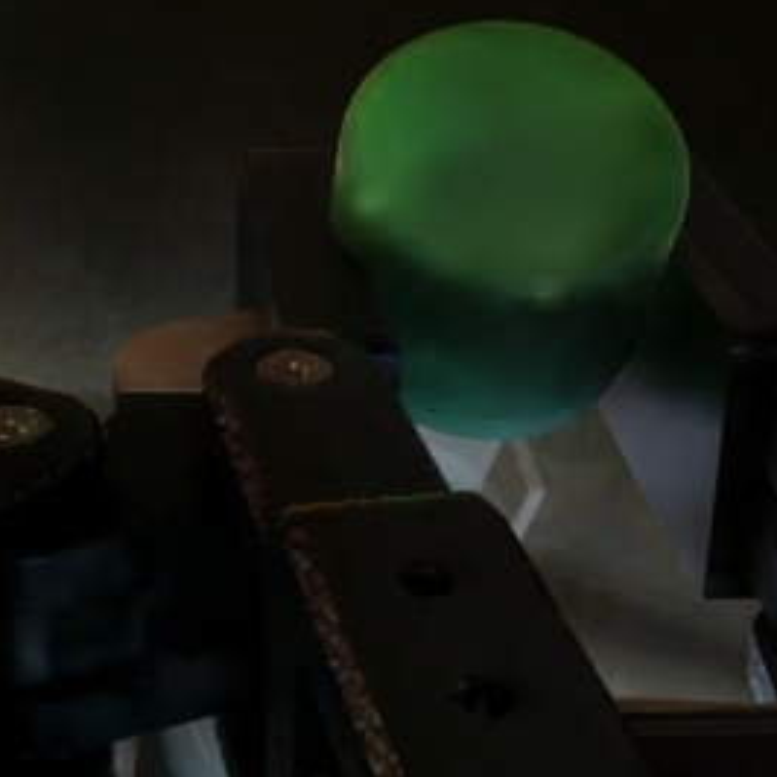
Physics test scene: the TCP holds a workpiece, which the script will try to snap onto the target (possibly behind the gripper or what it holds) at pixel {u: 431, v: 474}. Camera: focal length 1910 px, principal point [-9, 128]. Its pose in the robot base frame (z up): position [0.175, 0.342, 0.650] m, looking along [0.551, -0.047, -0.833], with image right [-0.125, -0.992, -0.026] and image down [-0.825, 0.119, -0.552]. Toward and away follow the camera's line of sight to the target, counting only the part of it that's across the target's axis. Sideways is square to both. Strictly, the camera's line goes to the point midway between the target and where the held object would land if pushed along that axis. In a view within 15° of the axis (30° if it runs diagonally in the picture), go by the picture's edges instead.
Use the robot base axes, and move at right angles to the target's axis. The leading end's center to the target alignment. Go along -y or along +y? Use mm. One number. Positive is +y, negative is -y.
0.1

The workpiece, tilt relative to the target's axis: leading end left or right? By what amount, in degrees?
Right, 3 deg

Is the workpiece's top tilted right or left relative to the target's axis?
Left

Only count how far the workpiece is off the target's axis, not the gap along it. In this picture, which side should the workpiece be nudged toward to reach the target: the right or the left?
It should be nudged toward the right.

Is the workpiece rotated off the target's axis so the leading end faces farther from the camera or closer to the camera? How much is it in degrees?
Closer, 1 deg

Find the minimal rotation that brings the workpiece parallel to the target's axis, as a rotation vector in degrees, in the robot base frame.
[2, -3, 0]

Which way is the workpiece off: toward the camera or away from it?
Away from the camera, 3.1 mm.

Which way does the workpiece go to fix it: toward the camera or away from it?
Toward the camera, 3.1 mm.

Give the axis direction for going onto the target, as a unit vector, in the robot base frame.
[0.00, 0.00, -1.00]

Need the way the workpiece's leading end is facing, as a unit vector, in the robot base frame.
[-0.05, -0.04, -1.00]
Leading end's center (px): [473, 306]
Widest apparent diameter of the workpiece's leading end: 312 px
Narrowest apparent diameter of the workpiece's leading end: 255 px
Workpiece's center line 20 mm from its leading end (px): [510, 167]
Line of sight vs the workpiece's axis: 32 deg
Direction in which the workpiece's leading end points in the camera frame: [0.07, 0.59, 0.81]
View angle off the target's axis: 26 deg
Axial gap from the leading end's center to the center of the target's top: 26.1 mm
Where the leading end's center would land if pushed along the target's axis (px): [422, 438]
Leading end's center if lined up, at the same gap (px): [484, 345]
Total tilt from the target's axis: 3 deg
